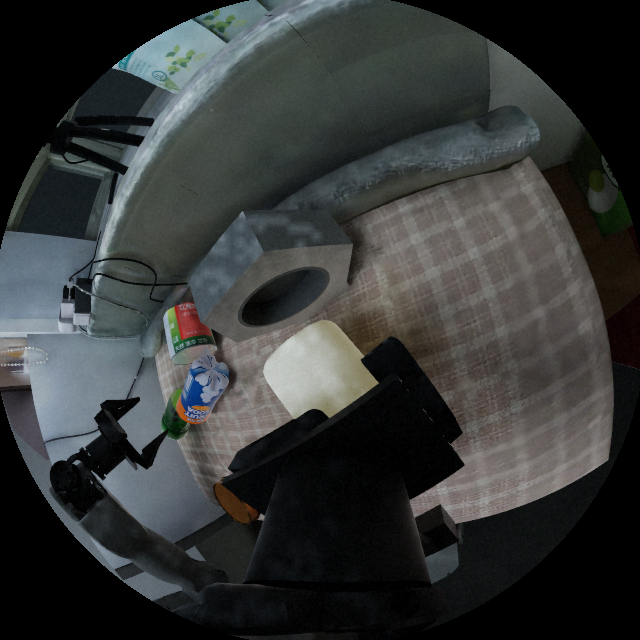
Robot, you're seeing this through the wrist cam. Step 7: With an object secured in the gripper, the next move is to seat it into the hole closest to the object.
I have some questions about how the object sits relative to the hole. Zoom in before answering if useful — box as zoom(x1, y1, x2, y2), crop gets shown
zoom(110, 200, 340, 430)
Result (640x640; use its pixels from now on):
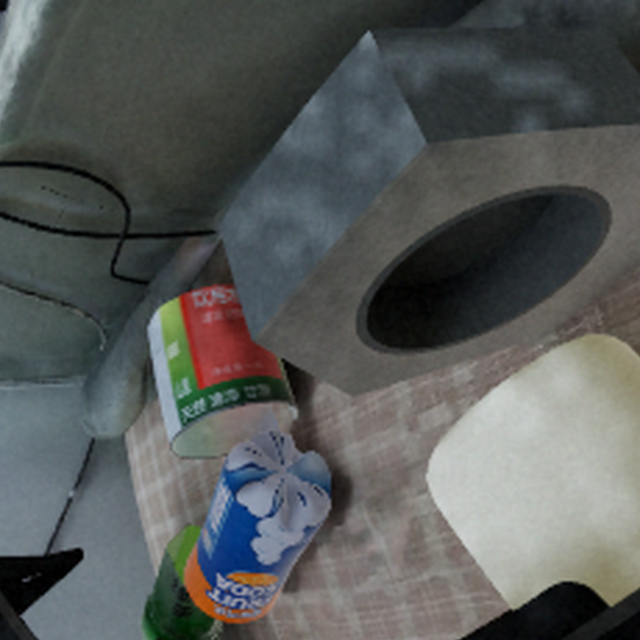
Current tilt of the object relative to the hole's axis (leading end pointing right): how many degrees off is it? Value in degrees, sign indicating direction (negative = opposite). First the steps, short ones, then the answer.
Leading end at (517, 404)
50 mm back along its center line: (624, 539)
If it were straight, that would be at (599, 555)
The difference has a component of 29.3 px right
At about 3.53 px/mm, that's 29.3 / 3.53 = 8.3 mm
Its rear end leans asin(8.3 / 50) = 10° that way, so its leading end points left
So: -10
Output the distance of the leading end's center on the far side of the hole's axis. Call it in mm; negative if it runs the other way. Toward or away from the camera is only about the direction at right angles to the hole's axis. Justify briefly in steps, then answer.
Leading end at (517, 404), hole at (488, 279)
Gap along the axis ≈ 37.0 mm
Pushed straight in, it lands at (464, 301)
Its miss has a component of 8.3 px to the far side
Scale that way ≈ 1.3 px/mm
Offset = 8.3 / 1.3 = 6.4 mm
So: 6.4
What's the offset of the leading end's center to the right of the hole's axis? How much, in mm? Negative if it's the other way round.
-9.6
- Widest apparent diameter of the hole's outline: 260 px
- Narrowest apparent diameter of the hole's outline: 109 px
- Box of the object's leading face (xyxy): [425, 330, 604, 471]
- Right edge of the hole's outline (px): (602, 222)
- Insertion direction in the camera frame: [-0.48, -0.84, 0.27]
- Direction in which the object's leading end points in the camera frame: [-0.62, -0.75, 0.25]
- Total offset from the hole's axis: 11.5 mm
